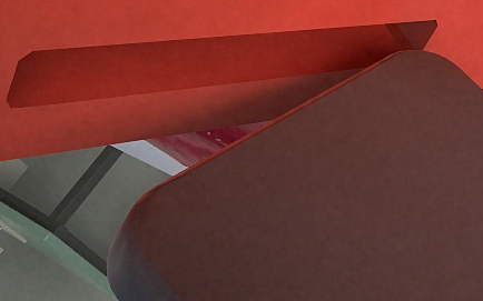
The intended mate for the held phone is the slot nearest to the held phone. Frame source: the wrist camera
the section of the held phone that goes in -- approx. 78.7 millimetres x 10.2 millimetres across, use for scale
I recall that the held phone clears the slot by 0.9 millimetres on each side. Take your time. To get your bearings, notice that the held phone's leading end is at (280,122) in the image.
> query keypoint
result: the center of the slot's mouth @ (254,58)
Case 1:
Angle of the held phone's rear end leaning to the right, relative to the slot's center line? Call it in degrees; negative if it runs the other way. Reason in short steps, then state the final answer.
Leading end at (280,122)
30 mm back along its center line: (410,259)
If it were straight, that would be at (373,274)
The difference has a component of 39.9 px to the right
At about 6.75 px/mm, that's 39.9 / 6.75 = 5.9 mm
Its rear end leans asin(5.9 / 30) = 11° that way, so its leading end points to the left
Answer: 11

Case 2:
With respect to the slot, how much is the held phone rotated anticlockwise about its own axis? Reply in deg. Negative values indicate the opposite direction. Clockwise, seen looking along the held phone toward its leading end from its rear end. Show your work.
Across its leading end, its midline runs from (115,215) to (399,56)
Matched to the slot, that would run from (116,212) to (397,59)
So it's rolled about 1° anticlockwise
Answer: 1

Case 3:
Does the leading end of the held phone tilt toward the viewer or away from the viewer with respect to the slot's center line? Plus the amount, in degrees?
14° toward

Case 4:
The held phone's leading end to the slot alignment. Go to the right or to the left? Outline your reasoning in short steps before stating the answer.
Leading end at (280,122), slot at (254,58)
Gap along the axis ≈ 13.5 mm
Pushed straight in, it lands at (243,63)
Its miss has a component of 11.4 px to the left
Scale that way ≈ 6.06 px/mm
Offset = 11.4 / 6.06 = 1.9 mm
Answer: Right
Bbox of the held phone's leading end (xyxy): [105, 39, 411, 234]
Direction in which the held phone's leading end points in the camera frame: [-0.70, -0.68, 0.22]
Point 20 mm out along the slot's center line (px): (309,147)
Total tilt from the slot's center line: 18°
